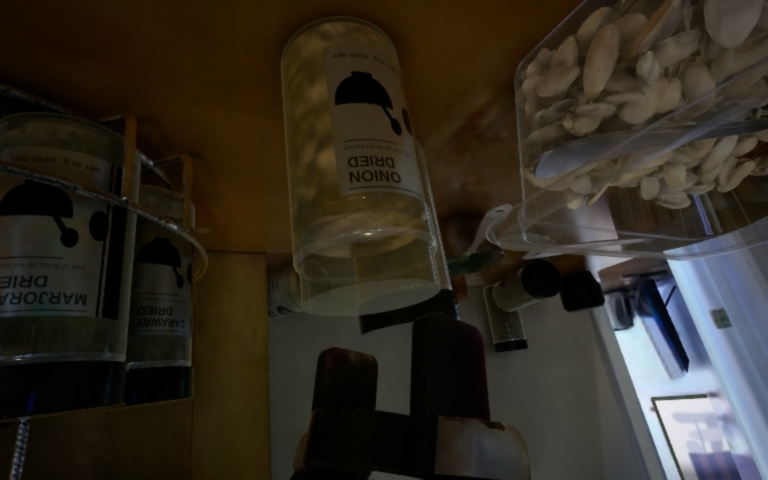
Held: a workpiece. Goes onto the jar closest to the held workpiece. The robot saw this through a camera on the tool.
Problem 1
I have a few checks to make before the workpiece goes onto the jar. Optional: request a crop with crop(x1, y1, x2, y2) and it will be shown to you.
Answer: crop(230, 150, 560, 480)
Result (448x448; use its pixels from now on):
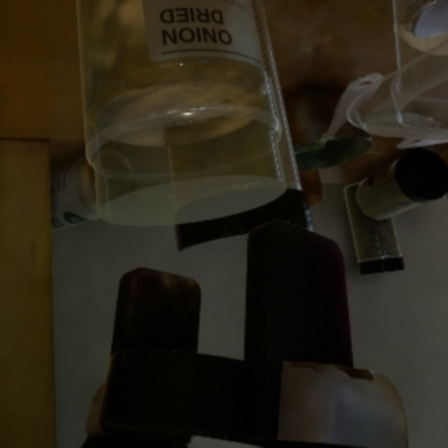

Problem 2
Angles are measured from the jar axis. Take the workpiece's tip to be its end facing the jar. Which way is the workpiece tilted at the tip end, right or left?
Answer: Right

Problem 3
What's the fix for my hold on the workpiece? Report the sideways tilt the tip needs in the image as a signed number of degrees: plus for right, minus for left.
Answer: -16°

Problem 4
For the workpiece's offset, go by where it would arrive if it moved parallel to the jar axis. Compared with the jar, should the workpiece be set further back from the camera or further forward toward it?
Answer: Further forward

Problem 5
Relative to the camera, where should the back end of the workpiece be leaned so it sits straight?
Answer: Away from the camera

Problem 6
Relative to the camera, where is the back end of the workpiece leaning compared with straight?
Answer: Toward the camera
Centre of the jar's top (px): [193, 204]
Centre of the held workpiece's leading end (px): [214, 374]
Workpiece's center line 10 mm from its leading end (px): [207, 428]
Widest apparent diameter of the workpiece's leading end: 213 px
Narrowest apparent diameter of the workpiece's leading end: 33 px
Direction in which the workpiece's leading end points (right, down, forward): [0.14, -0.82, 0.55]
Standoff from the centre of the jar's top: 33.5 mm
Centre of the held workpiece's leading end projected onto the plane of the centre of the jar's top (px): [193, 217]
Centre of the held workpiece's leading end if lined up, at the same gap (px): [217, 381]
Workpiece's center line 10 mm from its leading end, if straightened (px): [221, 428]
